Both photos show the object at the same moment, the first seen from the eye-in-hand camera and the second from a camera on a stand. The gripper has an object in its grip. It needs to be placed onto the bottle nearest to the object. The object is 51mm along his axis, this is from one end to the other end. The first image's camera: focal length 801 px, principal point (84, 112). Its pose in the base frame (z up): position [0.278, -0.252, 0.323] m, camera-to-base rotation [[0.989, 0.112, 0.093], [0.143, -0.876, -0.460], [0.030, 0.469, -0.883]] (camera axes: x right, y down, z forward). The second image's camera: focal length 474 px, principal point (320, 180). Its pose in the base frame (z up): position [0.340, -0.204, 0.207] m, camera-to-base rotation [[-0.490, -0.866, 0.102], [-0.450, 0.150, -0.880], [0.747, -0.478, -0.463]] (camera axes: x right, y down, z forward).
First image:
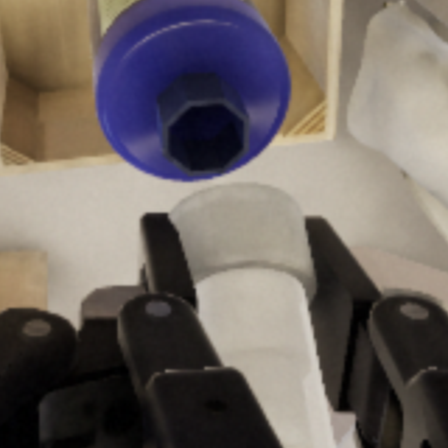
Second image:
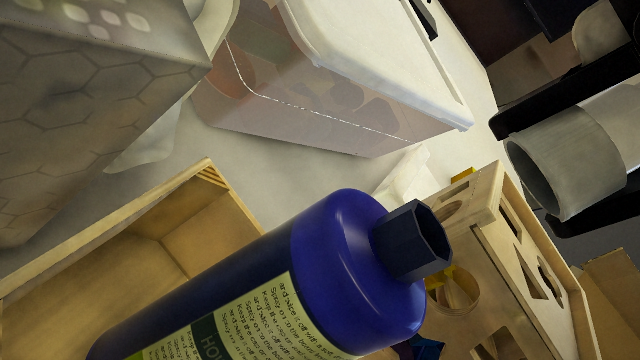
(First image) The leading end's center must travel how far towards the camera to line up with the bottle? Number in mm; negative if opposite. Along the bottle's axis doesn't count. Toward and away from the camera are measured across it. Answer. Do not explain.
2.1

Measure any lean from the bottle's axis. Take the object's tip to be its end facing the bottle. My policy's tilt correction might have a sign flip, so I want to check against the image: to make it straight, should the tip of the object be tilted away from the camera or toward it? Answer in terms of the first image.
The tip should be tilted away from the camera.

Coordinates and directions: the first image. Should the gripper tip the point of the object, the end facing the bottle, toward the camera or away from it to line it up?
Away from it

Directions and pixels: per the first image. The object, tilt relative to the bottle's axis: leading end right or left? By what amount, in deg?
Right, 8.2 deg
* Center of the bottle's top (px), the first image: (206, 138)
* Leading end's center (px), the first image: (233, 223)
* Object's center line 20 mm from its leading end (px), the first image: (246, 312)
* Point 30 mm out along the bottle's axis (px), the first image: (231, 211)
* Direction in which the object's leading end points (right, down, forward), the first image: [0.00, -0.74, 0.68]
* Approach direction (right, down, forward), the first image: [-0.03, -0.47, 0.88]
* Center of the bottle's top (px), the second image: (432, 231)
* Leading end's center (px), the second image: (531, 178)
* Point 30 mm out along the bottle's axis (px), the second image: (528, 183)
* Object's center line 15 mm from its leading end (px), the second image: (583, 148)
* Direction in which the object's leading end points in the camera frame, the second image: [-0.85, 0.51, 0.14]
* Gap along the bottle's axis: 31.1 mm
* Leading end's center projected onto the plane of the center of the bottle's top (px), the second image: (433, 227)
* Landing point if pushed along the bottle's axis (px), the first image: (207, 145)

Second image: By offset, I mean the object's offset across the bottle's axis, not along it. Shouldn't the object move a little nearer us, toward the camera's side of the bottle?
Yes

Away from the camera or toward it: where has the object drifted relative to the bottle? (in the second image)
Away from it
